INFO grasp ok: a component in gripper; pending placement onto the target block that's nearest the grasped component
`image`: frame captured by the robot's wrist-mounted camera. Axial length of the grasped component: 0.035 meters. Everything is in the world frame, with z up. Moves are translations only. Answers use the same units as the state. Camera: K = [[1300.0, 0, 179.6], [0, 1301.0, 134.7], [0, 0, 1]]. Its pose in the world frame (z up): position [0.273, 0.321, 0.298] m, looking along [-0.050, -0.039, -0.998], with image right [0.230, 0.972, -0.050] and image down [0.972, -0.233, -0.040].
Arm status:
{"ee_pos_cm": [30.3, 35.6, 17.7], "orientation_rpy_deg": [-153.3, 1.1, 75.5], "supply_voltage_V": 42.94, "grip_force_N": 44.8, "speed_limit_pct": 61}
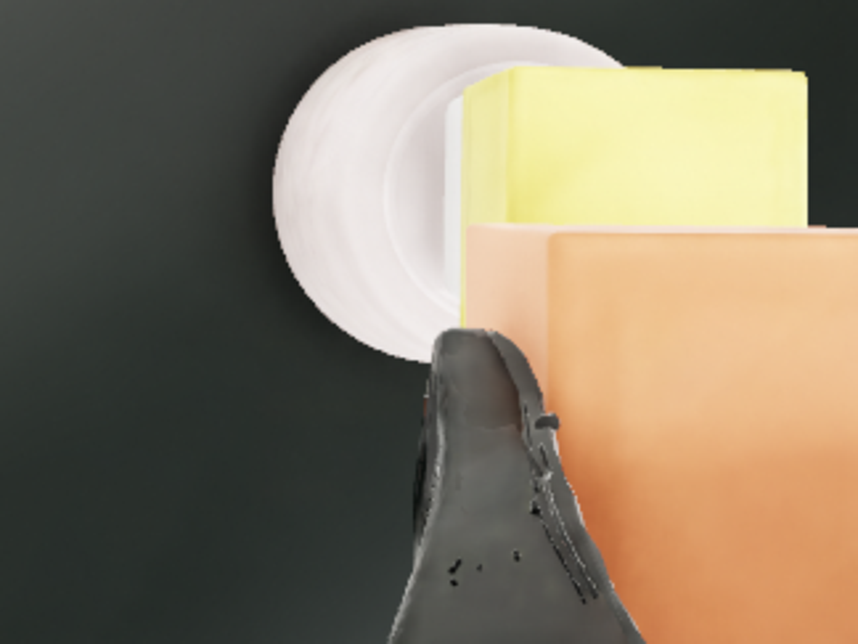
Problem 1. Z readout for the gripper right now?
17.7
